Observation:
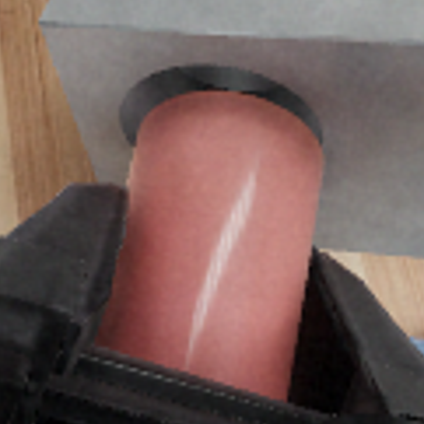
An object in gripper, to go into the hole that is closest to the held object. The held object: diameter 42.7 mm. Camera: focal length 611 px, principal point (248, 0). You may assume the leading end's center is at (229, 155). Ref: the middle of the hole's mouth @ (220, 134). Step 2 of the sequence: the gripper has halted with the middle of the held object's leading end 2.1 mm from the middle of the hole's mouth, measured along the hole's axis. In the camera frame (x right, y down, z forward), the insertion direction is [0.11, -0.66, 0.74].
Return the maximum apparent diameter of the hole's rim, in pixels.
205
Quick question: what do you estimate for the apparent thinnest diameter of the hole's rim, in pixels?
121
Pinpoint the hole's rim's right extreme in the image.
(320, 151)
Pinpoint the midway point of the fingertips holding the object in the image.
(201, 271)
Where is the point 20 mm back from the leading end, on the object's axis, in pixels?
(214, 235)
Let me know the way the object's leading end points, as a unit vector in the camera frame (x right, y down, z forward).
[0.13, -0.61, 0.78]
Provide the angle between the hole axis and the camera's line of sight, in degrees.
55
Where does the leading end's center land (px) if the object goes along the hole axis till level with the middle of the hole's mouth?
(230, 147)
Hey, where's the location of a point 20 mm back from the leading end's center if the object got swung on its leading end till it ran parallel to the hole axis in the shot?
(216, 239)
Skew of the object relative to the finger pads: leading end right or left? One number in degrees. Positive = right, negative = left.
0
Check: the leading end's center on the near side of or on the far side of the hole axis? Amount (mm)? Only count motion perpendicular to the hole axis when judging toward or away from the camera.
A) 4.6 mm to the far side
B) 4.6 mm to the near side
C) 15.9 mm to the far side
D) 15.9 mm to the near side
A
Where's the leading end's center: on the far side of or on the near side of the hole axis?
Far side
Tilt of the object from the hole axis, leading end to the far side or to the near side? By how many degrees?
4 deg to the far side
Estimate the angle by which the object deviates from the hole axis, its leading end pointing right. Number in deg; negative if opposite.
+1
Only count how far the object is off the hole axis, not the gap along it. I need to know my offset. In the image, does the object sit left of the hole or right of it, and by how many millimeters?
Right of it, 2.9 mm
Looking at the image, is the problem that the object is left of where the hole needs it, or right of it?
It's right of it.
